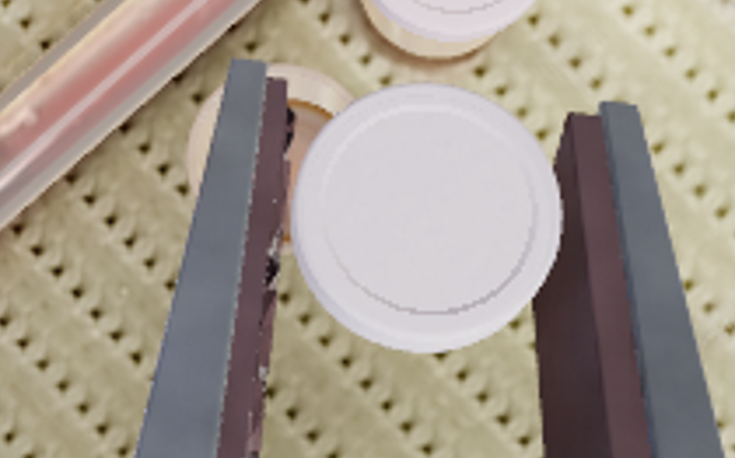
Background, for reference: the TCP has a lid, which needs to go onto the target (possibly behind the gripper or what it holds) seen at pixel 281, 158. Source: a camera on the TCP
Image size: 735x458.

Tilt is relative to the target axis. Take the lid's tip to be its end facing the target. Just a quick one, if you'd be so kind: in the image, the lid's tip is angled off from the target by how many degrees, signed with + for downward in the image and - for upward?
+13°

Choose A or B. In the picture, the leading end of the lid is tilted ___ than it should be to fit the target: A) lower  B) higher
A

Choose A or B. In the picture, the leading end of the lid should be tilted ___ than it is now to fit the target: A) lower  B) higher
B

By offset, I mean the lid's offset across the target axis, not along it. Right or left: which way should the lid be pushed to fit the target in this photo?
It should be pushed to the left.

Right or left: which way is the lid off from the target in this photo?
It's off to the right.

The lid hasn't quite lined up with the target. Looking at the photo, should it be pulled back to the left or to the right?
It should be pulled back to the left.

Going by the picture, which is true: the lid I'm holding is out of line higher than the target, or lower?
lower

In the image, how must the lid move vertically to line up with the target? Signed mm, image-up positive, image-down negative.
+7.9 mm
